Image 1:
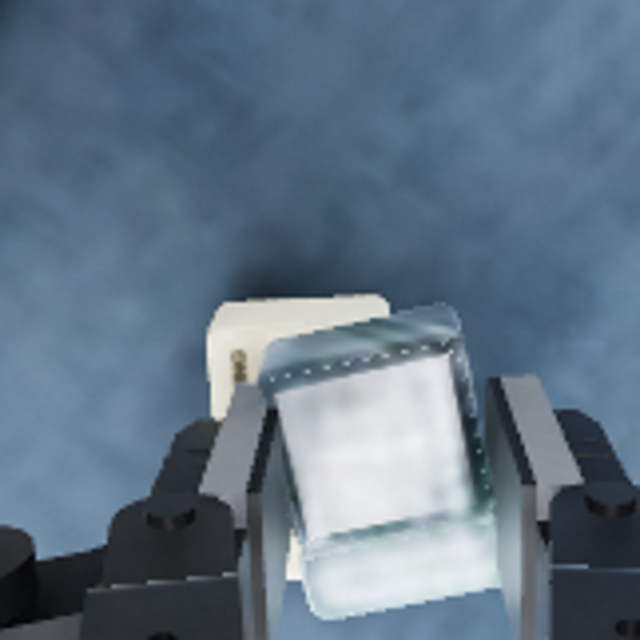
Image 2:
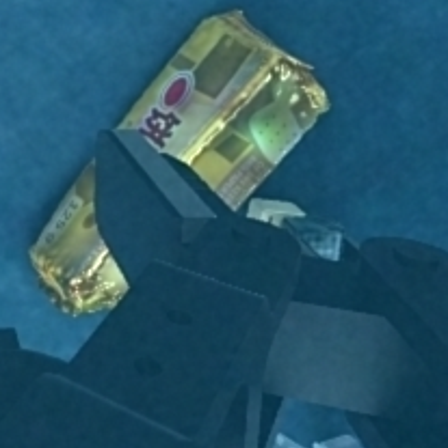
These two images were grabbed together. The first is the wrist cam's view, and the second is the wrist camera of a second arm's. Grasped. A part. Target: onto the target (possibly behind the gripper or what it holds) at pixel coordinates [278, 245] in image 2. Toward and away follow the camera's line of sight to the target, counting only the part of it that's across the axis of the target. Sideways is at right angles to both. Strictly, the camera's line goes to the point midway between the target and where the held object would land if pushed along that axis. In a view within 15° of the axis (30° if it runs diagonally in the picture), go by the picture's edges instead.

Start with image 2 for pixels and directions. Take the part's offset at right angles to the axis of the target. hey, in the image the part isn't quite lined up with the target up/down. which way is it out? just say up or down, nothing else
up

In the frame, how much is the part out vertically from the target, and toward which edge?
10.1 mm, toward the top edge

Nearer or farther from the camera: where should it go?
nearer

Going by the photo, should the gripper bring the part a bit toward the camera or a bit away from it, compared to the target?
A bit toward the camera, 7.0 mm.

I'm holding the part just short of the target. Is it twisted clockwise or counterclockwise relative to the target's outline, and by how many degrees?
Counterclockwise, 10.0 degrees.
